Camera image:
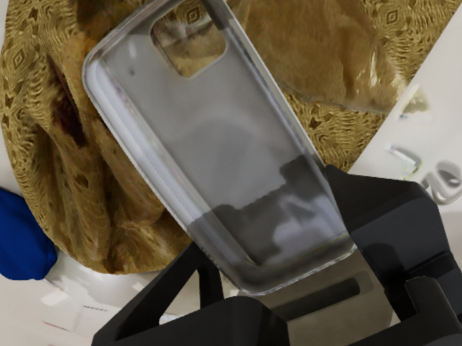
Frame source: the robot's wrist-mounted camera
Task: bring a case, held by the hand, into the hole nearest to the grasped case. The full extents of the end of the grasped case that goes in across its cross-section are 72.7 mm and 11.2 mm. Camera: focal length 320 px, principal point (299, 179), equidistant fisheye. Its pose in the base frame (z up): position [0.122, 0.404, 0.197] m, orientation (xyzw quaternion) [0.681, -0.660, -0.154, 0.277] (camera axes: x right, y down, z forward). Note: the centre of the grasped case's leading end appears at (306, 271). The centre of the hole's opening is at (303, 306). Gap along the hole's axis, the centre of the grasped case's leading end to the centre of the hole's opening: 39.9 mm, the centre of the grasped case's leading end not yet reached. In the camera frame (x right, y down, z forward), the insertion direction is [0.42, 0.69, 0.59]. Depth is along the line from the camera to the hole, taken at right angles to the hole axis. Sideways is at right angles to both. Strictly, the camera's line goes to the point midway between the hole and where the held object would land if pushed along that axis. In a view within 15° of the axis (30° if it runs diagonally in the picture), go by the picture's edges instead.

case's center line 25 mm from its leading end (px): (281, 238)
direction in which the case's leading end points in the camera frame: [0.50, 0.79, 0.36]
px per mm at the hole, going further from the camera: 1.3
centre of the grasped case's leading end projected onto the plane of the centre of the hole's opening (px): (332, 303)
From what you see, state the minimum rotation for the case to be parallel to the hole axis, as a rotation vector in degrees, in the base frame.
[7, -12, -4]
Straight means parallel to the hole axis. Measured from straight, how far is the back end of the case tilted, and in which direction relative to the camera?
14°, away from the camera
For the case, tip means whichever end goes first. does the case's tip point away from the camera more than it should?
no
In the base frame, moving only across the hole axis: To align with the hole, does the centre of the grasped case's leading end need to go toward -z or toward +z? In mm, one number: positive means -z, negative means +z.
5.6
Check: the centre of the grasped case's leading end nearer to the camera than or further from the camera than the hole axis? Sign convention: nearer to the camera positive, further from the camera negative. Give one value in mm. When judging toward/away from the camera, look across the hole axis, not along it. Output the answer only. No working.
12.9
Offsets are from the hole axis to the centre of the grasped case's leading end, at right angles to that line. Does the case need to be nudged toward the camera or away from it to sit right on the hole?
Away from it
